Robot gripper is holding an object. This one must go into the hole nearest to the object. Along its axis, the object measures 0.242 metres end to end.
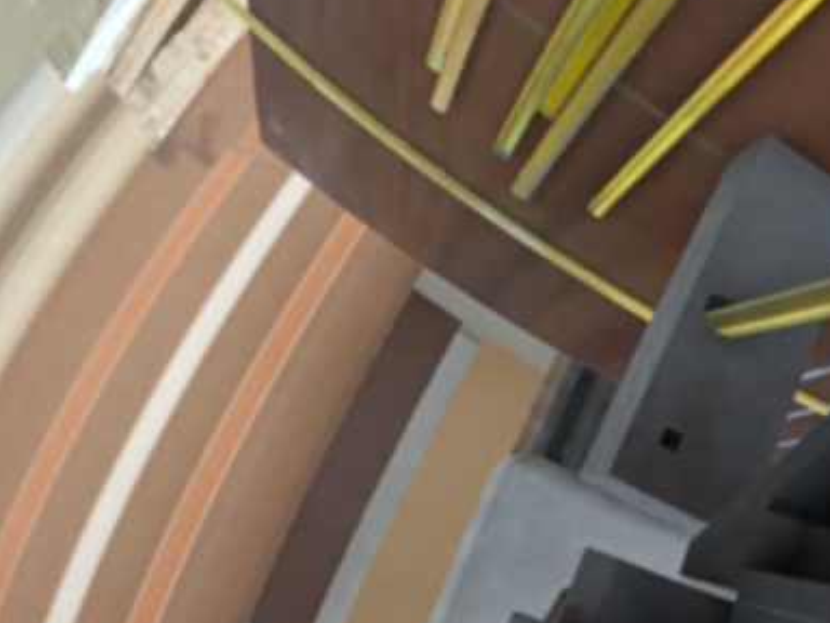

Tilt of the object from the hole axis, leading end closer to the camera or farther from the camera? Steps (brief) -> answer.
Leading end at [719, 324]
50 mm back along its center line: [812, 303]
If it were straight, that would be at [807, 282]
The difference has a component of 4.9 px closer to the camera
At about 3.32 px/mm, that's 4.9 / 3.32 = 1.5 mm
Its rear end leans asin(1.5 / 50) = 2° that way, so its leading end points farther from the camera
Answer: Farther

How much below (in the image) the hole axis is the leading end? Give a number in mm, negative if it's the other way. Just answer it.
+2.8

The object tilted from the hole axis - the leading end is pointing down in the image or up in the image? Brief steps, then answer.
Leading end at [719, 324]
50 mm back along its center line: [812, 303]
If it were straight, that would be at [807, 282]
The difference has a component of 20.7 px down in the image
At about 4.08 px/mm, that's 20.7 / 4.08 = 5.1 mm
Its rear end leans asin(5.1 / 50) = 6° that way, so its leading end points up in the image
Answer: Up

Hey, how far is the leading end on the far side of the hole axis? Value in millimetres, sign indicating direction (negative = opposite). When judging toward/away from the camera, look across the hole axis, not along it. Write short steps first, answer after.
Leading end at [719, 324], hole at [725, 311]
Gap along the axis ≈ 1.6 mm
Pushed straight in, it lands at [717, 325]
Its miss has a component of 13.9 px closer to the camera
Scale that way ≈ 2.9 px/mm
Offset = 13.9 / 2.9 = 4.8 mm
Answer: -4.8

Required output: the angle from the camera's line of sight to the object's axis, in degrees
28

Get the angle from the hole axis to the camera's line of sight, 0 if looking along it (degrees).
29
